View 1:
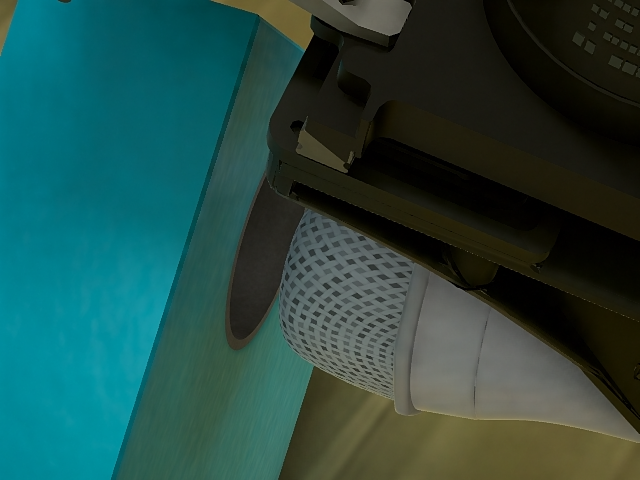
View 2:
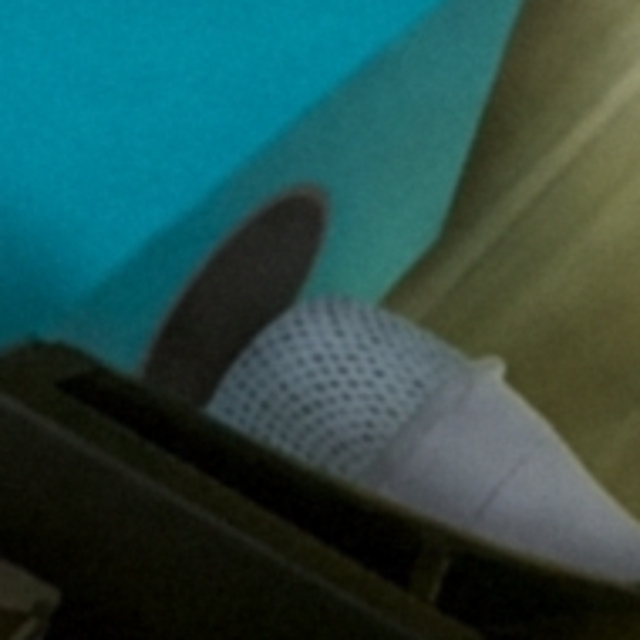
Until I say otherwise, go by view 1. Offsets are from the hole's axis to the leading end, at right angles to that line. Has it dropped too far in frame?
Yes
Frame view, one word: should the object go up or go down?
up
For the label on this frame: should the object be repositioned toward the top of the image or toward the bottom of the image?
Top
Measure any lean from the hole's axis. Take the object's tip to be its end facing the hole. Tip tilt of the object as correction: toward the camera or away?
As correction, the tip should be tilted 4° toward the camera.
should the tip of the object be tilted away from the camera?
no
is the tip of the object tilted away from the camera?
yes
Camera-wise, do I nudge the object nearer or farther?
farther
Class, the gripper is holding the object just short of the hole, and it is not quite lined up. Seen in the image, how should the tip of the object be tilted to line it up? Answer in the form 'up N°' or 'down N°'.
up 2°
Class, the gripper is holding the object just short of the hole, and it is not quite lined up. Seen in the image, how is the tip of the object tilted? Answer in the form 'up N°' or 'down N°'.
down 2°
